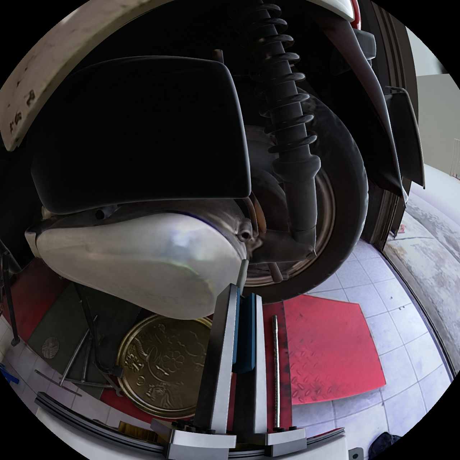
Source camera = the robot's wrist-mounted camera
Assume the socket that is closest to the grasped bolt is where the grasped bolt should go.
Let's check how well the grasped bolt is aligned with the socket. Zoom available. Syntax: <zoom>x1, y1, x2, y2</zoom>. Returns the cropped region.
<zoom>200, 220, 300, 320</zoom>
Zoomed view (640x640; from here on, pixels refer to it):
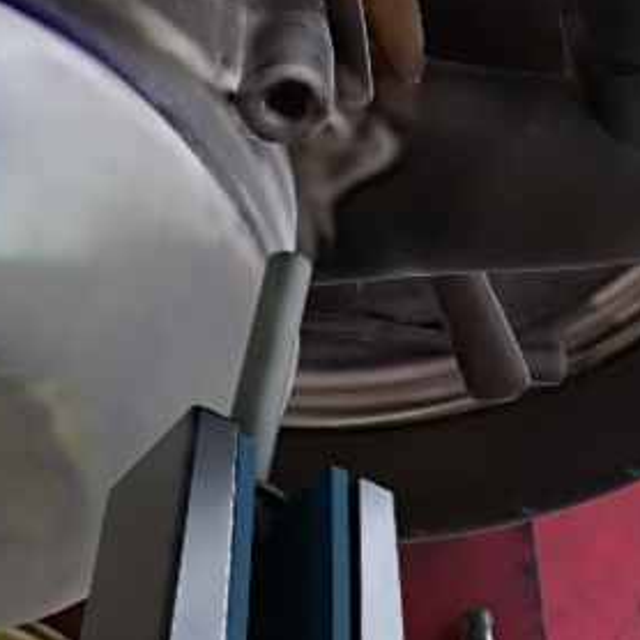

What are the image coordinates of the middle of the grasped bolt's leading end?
(289, 261)

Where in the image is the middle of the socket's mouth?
(284, 106)

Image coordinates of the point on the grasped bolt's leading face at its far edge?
(289, 275)

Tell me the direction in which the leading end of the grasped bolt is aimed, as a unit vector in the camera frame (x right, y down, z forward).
[0.22, -0.69, 0.69]

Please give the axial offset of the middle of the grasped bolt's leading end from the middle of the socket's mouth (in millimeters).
33

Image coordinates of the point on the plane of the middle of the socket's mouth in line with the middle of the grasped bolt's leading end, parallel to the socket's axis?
(297, 120)

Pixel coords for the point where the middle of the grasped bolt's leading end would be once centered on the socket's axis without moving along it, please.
(274, 246)

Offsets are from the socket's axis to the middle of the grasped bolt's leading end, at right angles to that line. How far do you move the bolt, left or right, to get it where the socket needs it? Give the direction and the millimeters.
2 mm left

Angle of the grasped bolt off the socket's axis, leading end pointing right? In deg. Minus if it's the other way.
7

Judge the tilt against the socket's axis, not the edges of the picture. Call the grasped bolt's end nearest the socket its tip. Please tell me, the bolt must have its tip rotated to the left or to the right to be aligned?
To the left.

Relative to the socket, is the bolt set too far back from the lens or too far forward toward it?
Too far back from the lens, 2 mm.

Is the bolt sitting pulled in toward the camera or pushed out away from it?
Pushed out away from the camera, 2 mm.

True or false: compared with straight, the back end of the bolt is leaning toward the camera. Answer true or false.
false

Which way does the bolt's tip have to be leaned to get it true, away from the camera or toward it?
Away
